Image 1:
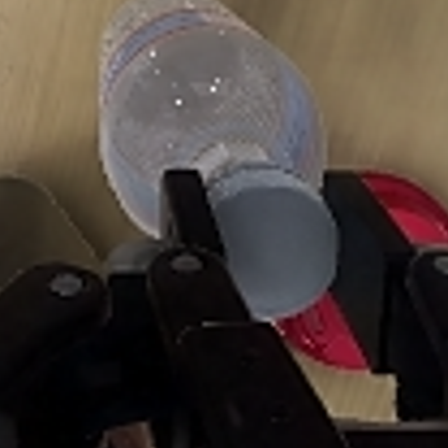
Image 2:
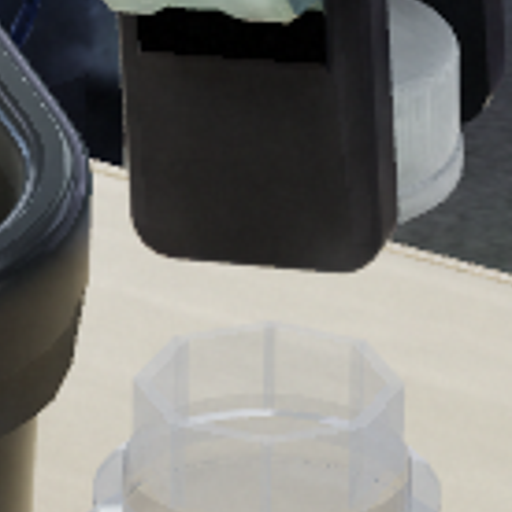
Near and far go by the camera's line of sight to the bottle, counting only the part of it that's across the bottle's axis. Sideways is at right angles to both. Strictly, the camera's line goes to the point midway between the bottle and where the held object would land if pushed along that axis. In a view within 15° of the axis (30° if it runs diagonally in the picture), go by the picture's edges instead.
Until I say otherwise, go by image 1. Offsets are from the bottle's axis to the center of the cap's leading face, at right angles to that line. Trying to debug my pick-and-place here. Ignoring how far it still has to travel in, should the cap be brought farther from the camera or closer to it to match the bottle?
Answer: Farther
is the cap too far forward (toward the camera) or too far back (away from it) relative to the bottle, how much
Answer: too far forward, 1.7 mm
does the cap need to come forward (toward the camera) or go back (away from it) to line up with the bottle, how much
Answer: back, 1.7 mm
